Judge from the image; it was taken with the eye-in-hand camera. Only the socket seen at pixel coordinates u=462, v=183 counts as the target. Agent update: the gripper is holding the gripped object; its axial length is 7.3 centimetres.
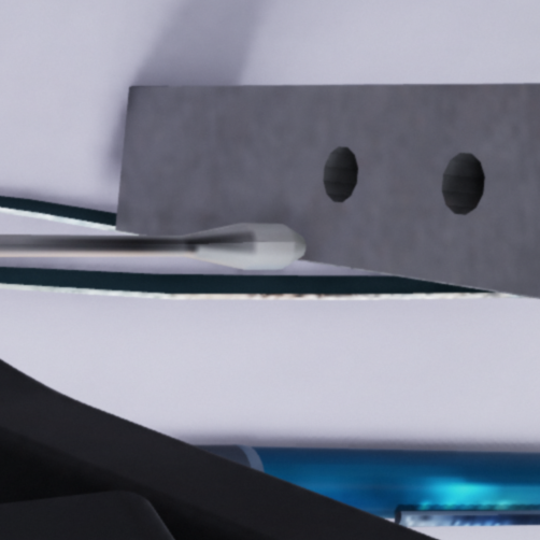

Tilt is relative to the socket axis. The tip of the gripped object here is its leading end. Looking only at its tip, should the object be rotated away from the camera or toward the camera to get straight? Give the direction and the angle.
Toward the camera, 4°
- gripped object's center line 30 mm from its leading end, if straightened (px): (22, 225)
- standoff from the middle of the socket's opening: 15 mm
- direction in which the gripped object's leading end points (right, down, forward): [0.82, 0.04, 0.57]

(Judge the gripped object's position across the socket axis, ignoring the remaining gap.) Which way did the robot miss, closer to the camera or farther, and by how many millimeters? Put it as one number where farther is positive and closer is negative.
+6 mm
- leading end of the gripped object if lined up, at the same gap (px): (341, 170)
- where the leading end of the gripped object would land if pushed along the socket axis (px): (418, 255)
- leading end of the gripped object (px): (298, 246)
